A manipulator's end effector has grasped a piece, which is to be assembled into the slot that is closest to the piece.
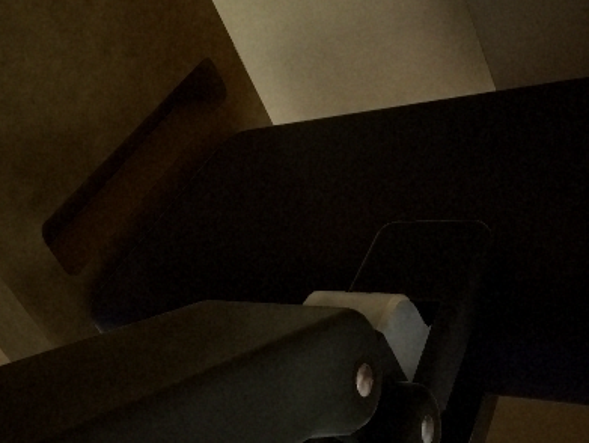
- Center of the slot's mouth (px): (148, 154)
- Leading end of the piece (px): (170, 226)
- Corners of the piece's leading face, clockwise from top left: (223, 137), (238, 165), (105, 335), (82, 304)
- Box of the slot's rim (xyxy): [45, 62, 225, 268]
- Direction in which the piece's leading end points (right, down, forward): [-0.74, 0.10, 0.66]
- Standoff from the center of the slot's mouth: 3.0 mm
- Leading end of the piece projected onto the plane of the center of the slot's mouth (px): (163, 226)
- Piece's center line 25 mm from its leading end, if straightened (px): (236, 223)
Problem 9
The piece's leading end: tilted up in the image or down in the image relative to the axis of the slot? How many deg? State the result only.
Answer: 1° down
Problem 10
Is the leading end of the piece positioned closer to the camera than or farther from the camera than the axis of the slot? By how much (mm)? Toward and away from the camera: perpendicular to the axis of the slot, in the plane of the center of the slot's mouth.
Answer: 3.7 mm farther
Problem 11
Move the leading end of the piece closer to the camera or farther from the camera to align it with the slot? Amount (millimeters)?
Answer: 3.7 mm closer
